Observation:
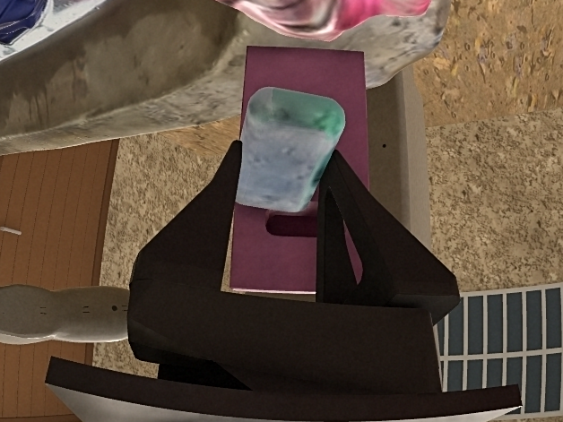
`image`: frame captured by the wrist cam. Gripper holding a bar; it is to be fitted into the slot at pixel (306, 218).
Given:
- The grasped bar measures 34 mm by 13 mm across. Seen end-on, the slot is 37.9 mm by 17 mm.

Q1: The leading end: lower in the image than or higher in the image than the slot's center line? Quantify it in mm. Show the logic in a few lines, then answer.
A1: Leading end at x=267, y=200, slot at x=306, y=218
Gap along the axis ≈ 13.9 mm
Pushed straight in, it lands at x=267, y=207
Its miss has a component of 11.5 px toward the top of the picture
Scale that way ≈ 2.12 px/mm
Offset = 11.5 / 2.12 = 5.4 mm
Final answer: 5.4 mm higher
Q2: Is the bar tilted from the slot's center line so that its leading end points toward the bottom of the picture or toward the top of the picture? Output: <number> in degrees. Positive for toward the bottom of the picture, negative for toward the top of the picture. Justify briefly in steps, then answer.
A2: Leading end at x=267, y=200
50 mm back along its center line: x=293, y=123
If it were straight, that would be at x=268, y=167
The difference has a component of 48.5 px toward the top of the picture
At about 2.77 px/mm, that's 48.5 / 2.77 = 17.5 mm
Its back end leans asin(17.5 / 50) = 20° that way, so its leading end points toward the bottom of the picture
Final answer: +20
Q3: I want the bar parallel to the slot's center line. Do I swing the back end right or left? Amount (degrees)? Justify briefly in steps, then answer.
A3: Leading end at x=267, y=200
50 mm back along its center line: x=293, y=123
If it were straight, that would be at x=268, y=167
The difference has a component of 25.5 px right
At about 2.95 px/mm, that's 25.5 / 2.95 = 8.6 mm
Its back end leans asin(8.6 / 50) = 10° that way, so its leading end points left
Final answer: 10° left
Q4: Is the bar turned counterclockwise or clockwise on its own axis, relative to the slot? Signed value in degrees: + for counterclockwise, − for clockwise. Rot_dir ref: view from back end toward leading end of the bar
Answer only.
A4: -3
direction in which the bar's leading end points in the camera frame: [-0.21, 0.69, 0.69]
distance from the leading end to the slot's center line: 19.0 mm
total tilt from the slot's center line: 23°
